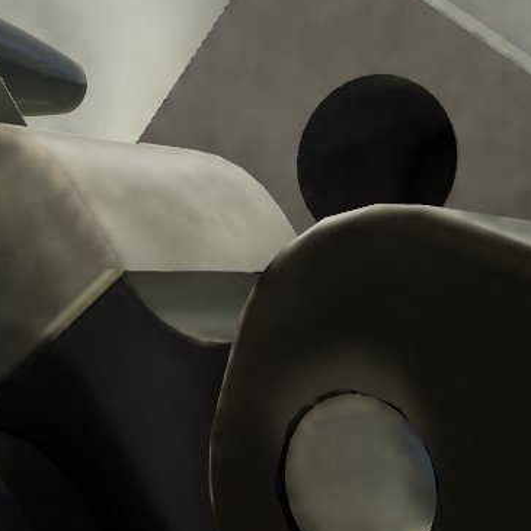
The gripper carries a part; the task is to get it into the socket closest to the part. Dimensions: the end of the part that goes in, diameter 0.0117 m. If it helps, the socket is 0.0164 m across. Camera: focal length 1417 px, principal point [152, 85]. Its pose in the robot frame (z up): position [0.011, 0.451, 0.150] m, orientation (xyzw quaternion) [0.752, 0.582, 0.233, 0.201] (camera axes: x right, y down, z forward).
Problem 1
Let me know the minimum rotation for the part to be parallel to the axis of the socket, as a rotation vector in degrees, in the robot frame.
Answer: [-3, 1, -3]

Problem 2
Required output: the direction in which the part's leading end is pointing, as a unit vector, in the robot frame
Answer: [0.72, 0.54, -0.44]

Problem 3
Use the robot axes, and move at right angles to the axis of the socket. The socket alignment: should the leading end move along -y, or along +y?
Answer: +y

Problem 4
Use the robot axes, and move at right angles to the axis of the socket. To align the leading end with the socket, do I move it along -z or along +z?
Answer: +z

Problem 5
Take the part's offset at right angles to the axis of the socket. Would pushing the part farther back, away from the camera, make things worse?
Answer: Yes

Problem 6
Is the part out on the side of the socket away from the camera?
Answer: Yes

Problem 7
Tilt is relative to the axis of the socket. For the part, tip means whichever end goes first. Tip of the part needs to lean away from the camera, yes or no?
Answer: Yes

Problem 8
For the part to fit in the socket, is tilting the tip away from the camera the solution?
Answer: Yes
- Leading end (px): [70, 88]
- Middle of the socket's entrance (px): [374, 159]
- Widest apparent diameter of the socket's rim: 175 px
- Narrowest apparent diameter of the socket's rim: 158 px
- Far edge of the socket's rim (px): [301, 137]
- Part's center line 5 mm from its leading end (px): [27, 77]
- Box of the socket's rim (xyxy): [297, 74, 456, 247]
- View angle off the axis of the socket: 27°
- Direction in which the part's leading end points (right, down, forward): [0.62, 0.18, 0.76]
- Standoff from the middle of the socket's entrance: 32.1 mm
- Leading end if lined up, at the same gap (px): [188, 98]
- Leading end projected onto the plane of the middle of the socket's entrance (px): [270, 148]
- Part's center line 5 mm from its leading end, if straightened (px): [31, 76]
